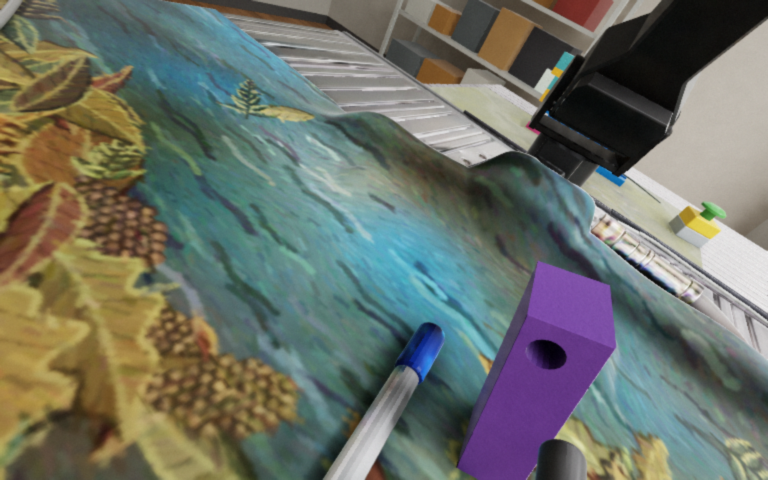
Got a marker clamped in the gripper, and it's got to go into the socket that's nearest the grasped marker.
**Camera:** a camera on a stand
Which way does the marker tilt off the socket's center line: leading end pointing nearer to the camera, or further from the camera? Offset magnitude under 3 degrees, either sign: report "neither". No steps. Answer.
neither

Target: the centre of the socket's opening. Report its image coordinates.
(545, 354)

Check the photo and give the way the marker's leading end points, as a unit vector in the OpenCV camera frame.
[0.42, -0.42, 0.80]

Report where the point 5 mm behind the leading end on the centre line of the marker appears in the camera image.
(561, 467)

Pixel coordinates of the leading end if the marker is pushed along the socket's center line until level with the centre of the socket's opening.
(566, 367)

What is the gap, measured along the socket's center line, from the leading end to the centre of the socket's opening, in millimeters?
32 mm

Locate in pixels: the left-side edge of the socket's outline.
(525, 350)

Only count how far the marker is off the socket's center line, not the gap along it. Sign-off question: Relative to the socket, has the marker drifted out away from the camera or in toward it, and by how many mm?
Out away from the camera, 4 mm

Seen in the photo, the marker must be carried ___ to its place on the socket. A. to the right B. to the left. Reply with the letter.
B

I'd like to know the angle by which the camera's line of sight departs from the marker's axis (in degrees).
52 degrees

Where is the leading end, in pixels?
(562, 451)

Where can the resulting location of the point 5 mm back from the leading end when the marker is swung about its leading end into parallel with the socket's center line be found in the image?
(561, 467)

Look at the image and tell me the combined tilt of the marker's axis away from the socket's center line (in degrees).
1 degree
